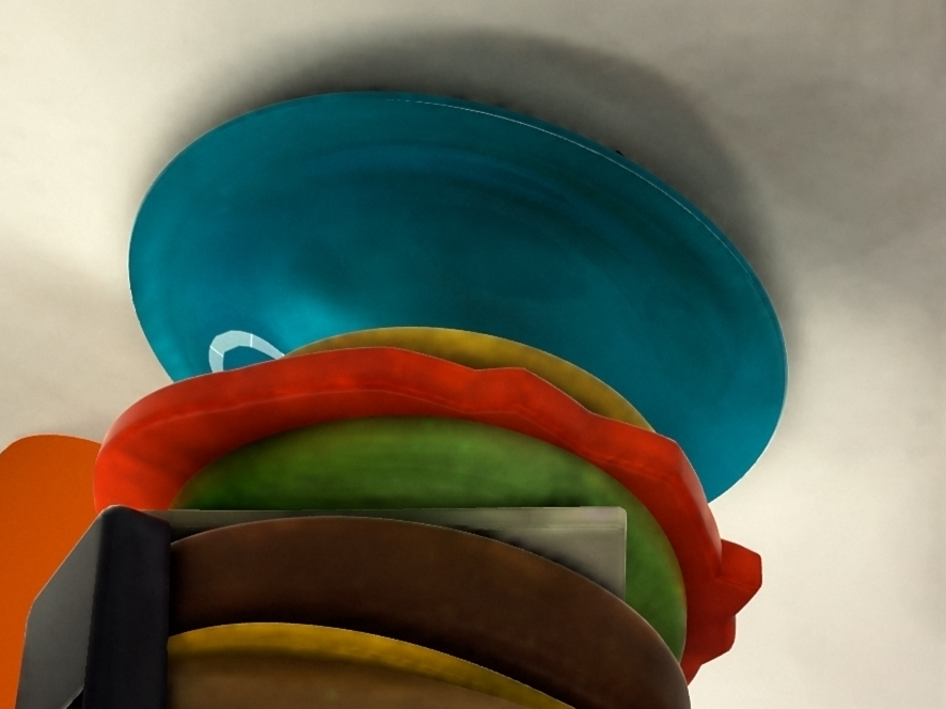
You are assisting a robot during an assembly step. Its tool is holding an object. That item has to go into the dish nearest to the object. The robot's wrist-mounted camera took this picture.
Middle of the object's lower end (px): [444, 464]
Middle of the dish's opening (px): [439, 364]
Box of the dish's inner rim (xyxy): [155, 129, 752, 531]
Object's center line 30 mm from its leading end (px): [408, 672]
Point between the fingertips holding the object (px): [363, 589]
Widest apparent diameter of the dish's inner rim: 611 px
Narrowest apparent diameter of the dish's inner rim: 379 px
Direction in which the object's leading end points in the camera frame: [0.17, -0.73, 0.66]
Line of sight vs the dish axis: 52°
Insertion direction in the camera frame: [0.25, -0.72, 0.65]
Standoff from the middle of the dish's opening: 20.6 mm
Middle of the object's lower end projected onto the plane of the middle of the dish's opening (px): [475, 350]

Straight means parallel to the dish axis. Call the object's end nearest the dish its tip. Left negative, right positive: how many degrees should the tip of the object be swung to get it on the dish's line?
5°

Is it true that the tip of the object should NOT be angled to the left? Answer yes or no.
yes

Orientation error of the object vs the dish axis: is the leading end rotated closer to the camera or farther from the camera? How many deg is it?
Farther, 1°

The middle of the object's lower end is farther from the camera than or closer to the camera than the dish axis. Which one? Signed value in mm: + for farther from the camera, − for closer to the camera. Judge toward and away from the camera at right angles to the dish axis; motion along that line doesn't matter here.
-5.4

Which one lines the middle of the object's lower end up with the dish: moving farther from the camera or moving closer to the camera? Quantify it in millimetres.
Farther, 5.4 mm
